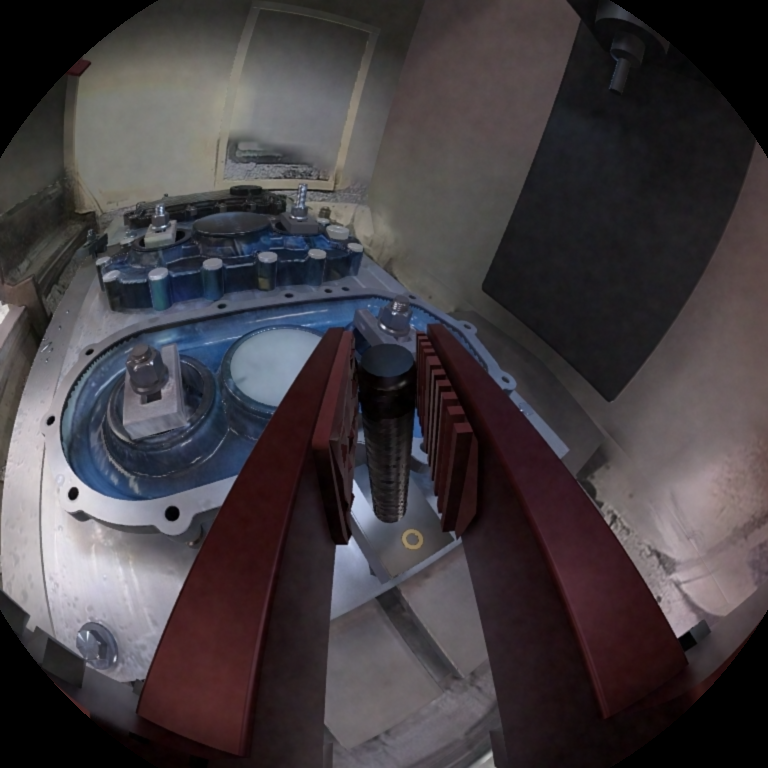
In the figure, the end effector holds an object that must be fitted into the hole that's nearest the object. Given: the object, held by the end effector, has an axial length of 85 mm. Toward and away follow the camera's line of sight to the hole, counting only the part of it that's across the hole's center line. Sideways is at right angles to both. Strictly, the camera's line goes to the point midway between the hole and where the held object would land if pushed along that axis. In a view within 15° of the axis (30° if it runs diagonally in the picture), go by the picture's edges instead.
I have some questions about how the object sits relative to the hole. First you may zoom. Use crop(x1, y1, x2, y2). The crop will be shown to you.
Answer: crop(250, 360, 530, 640)
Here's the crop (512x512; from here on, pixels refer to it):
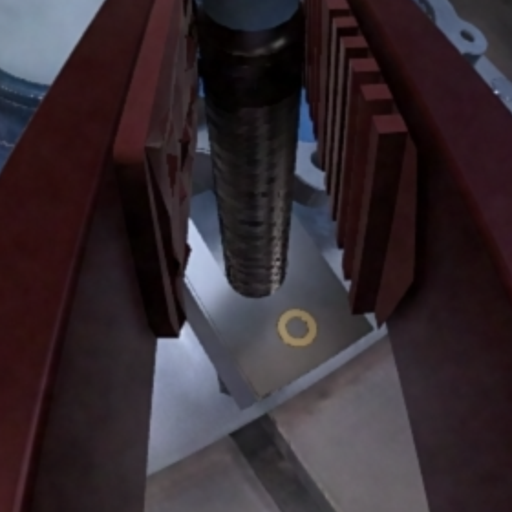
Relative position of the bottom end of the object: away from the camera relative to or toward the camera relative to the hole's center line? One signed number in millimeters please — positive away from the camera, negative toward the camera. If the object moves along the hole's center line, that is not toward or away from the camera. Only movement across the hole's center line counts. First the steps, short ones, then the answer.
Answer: Lower end at (255, 270), hole at (226, 218)
Gap along the axis ≈ 14.7 mm
Pushed straight in, it lands at (242, 291)
Its miss has a component of 57.6 px toward the camera
Scale that way ≈ 3.14 px/mm
Offset = 57.6 / 3.14 = 18.3 mm
So: -18.3
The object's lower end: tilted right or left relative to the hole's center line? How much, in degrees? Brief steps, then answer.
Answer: Lower end at (255, 270)
50 mm back along its center line: (253, 156)
If it were straight, that would be at (326, 160)
The difference has a component of 66.5 px left
At about 5.7 px/mm, that's 66.5 / 5.7 = 11.7 mm
Its tail end leans asin(11.7 / 50) = 14° that way, so its lower end points right
So: Right, 14°
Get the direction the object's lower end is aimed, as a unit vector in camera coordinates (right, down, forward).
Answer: [0.02, 0.73, 0.69]
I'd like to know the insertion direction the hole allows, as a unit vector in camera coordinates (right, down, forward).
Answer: [-0.23, 0.70, 0.67]
